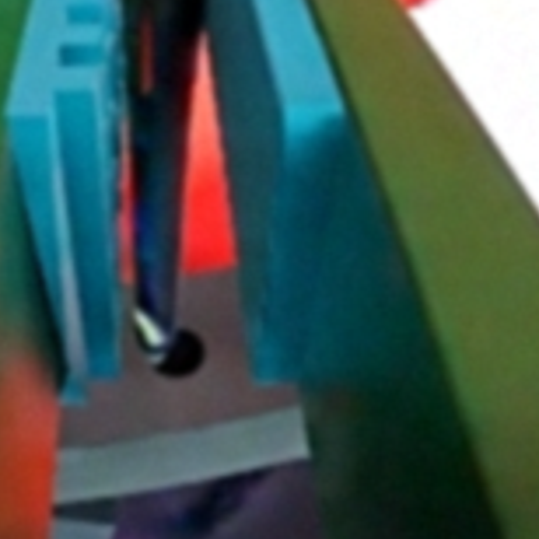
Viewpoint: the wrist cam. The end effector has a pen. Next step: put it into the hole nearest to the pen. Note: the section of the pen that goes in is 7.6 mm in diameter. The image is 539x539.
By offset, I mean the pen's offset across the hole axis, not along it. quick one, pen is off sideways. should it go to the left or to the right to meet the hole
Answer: to the right
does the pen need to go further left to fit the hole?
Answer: no
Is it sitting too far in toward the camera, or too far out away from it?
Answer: Too far in toward the camera
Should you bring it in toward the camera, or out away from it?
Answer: Out away from it
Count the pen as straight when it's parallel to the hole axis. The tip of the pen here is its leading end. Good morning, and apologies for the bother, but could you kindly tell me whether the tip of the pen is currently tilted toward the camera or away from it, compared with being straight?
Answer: Away
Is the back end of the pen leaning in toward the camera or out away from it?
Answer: toward
